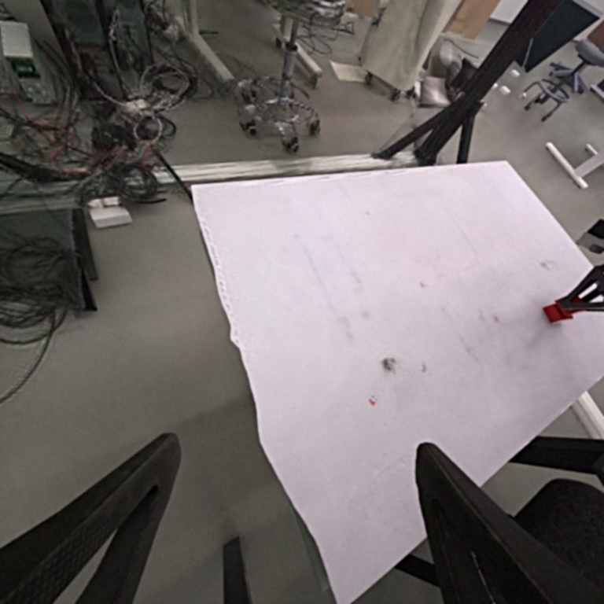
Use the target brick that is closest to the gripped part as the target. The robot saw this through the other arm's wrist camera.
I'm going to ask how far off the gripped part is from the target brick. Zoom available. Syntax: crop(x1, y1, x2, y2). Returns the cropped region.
crop(504, 260, 604, 360)
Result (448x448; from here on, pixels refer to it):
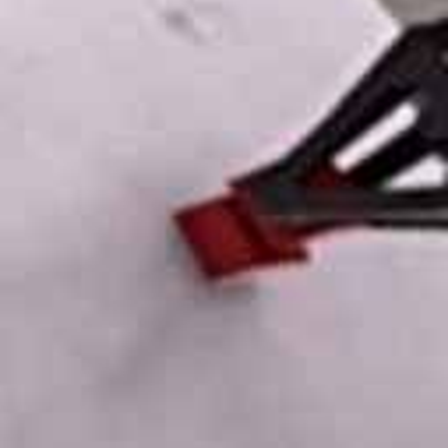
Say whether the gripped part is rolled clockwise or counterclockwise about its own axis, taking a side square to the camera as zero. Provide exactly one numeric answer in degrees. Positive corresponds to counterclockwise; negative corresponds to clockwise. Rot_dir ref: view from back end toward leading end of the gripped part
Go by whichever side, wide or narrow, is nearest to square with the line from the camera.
-7
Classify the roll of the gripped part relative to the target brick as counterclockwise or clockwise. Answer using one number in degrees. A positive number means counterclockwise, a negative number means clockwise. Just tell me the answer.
3
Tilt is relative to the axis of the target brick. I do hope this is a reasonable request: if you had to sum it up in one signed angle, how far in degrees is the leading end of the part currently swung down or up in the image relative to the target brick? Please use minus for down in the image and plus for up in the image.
-4°
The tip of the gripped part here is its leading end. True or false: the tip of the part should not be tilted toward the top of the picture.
False
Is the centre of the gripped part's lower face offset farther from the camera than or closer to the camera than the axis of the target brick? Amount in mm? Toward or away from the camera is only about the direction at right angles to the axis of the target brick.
Unclear from this view: probably between 13 mm closer and 2 mm closer. I'd look again from closer, or from another side.
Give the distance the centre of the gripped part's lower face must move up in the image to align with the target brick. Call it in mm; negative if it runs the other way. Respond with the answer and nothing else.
-5
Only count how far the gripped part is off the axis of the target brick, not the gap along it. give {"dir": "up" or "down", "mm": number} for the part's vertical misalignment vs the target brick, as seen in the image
{"dir": "up", "mm": 5}
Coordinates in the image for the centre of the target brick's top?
(272, 226)
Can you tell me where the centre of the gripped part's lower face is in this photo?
(272, 213)
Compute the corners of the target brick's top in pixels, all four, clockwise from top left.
(230, 195), (276, 192), (314, 258), (268, 262)
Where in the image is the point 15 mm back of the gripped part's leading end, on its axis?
(315, 195)
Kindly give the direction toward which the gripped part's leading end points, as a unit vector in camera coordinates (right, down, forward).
[-0.27, 0.47, 0.84]
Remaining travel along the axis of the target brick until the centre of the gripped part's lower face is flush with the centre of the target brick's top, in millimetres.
5 mm
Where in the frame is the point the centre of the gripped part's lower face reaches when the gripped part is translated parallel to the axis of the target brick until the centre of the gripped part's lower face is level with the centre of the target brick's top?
(258, 217)
